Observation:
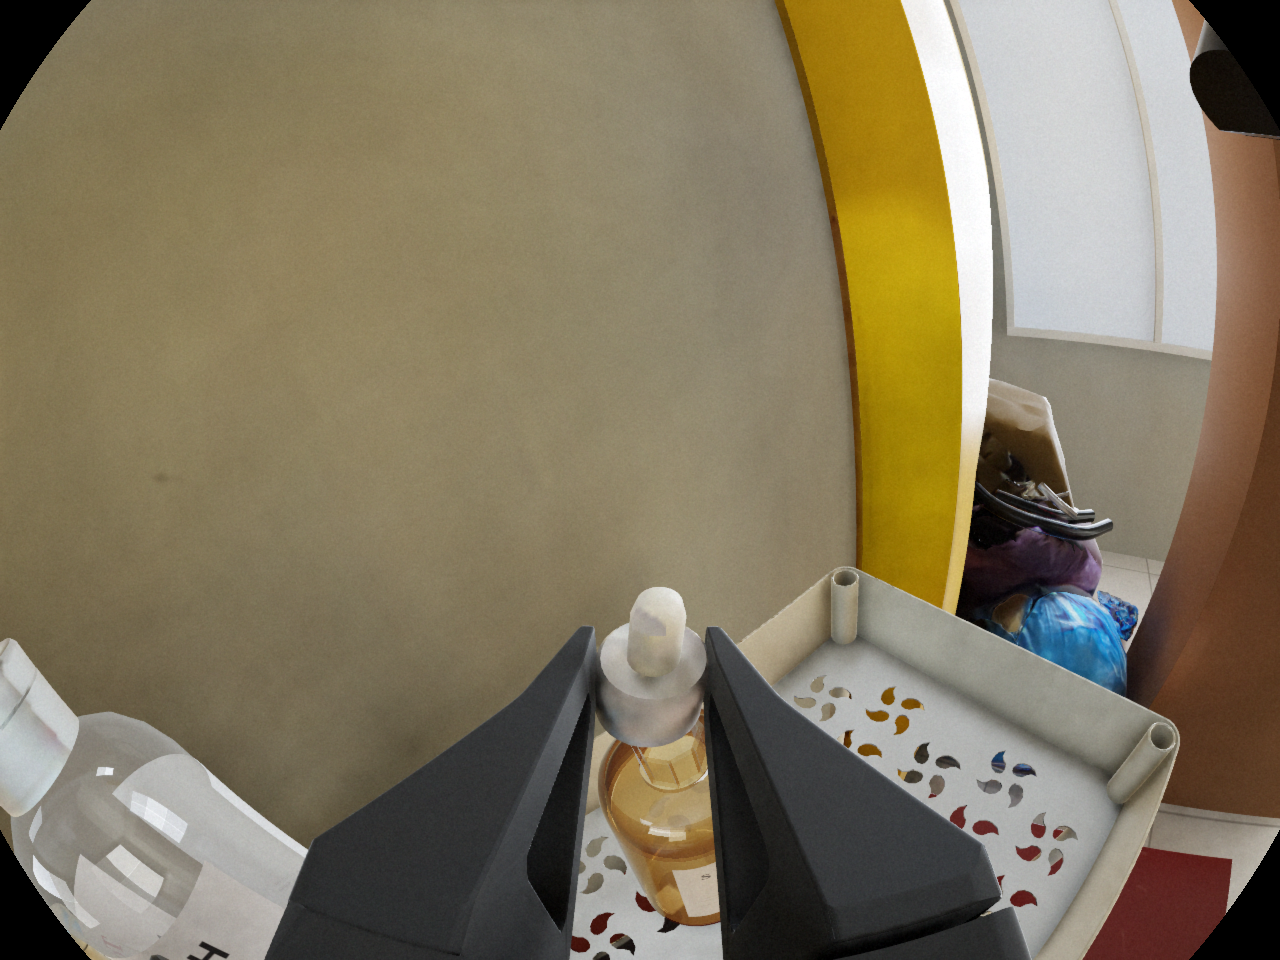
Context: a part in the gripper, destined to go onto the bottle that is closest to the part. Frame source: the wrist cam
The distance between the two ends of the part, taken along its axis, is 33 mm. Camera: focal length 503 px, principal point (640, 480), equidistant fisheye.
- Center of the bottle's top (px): (666, 733)
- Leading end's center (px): (648, 701)
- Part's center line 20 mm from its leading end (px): (648, 647)
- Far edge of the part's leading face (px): (636, 662)
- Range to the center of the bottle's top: 13.6 cm
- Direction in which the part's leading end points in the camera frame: [0.01, 0.86, 0.52]
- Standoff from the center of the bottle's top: 19.3 mm
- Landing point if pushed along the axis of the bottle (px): (664, 746)

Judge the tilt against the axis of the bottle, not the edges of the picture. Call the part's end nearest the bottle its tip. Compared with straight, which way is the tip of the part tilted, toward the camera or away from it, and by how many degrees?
Away from the camera, 8°

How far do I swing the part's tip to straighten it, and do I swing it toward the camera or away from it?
8°, toward the camera

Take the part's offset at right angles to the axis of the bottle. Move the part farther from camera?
Yes

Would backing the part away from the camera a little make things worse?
No

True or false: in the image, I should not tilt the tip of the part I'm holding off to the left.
True

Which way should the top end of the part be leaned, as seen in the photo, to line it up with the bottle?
Left

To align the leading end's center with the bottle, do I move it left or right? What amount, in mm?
1.5 mm right

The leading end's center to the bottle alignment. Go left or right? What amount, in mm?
1.5 mm right
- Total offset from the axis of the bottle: 4.1 mm
